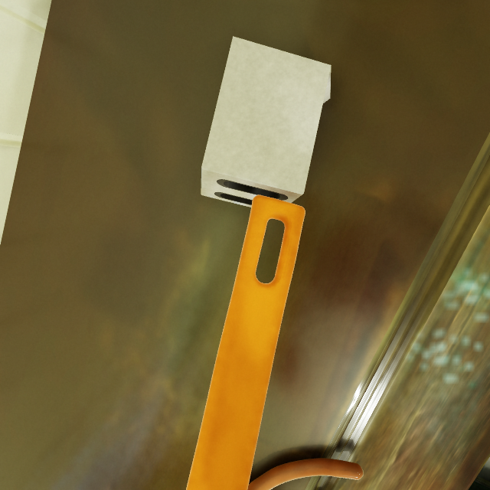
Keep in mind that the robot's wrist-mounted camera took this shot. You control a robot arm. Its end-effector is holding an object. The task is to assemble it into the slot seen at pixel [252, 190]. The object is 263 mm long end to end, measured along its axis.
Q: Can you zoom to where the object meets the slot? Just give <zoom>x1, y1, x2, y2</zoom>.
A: <zoom>150, 150, 390, 390</zoom>
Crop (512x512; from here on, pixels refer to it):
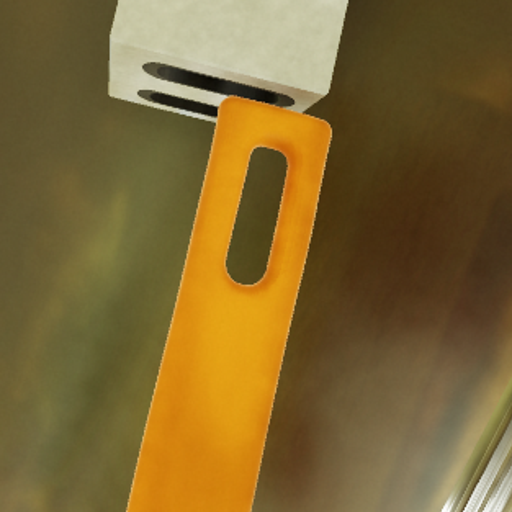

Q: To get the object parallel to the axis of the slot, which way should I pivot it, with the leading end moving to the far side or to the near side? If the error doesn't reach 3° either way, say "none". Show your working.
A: If it were straight, the object would be seen about 77° from end-on
It's seen about 69° from end-on
Its tail end leans 77 - 69 = 8° to the near side, so its leading end points to the far side
So: Near side

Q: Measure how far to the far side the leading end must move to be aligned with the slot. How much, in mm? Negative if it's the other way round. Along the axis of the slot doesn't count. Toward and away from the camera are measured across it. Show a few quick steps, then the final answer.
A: Leading end at [278, 108], slot at [218, 86]
Gap along the axis ≈ 3.6 mm
Pushed straight in, it lands at [282, 89]
Its miss has a component of 10.6 px to the near side
Scale that way ≈ 1.31 px/mm
Offset = 10.6 / 1.31 = 8.1 mm
So: 8.1
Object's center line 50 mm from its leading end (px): [219, 380]
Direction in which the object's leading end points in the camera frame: [0.22, -0.95, 0.23]
